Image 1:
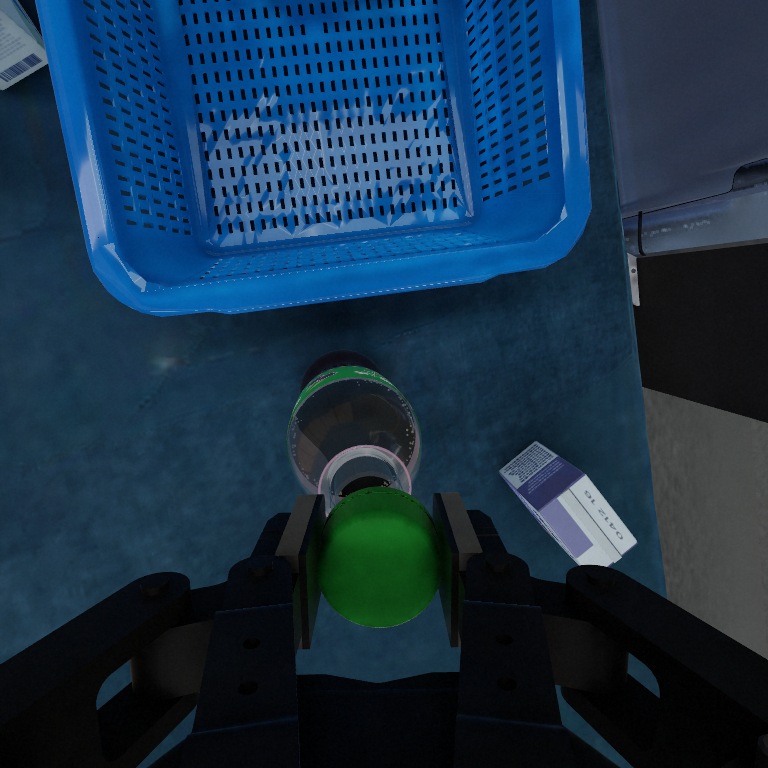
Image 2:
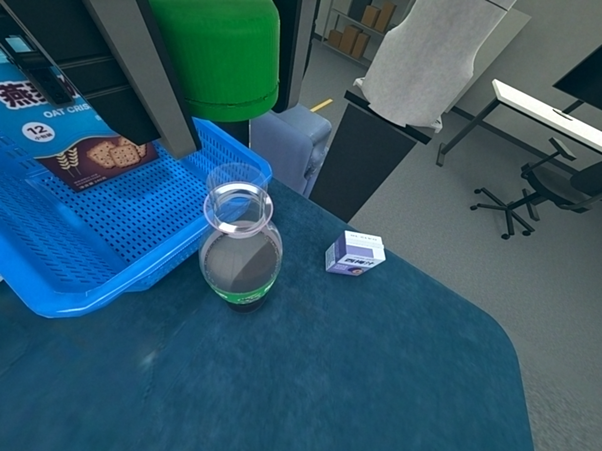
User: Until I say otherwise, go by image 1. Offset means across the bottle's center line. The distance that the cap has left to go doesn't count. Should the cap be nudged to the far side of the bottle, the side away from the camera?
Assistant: Yes
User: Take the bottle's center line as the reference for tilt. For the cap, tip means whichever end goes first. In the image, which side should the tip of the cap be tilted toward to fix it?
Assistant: Left
